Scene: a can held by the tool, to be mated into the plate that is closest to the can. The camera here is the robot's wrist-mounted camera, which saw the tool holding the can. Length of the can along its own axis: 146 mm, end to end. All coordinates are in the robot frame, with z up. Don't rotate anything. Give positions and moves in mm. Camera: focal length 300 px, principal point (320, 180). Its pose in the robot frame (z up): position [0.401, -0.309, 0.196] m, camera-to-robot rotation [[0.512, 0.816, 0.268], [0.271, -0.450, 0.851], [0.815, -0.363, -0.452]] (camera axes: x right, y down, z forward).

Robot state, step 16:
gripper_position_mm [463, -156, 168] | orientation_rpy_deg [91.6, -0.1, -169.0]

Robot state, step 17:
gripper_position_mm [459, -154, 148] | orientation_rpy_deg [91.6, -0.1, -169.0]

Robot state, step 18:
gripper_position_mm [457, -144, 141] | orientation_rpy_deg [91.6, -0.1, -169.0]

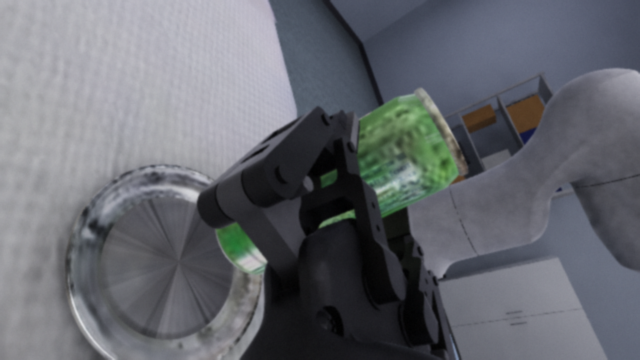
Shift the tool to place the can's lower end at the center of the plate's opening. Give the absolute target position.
[449, -164, 113]
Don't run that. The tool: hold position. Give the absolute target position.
[457, -144, 141]
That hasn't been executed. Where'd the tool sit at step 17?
[459, -154, 148]
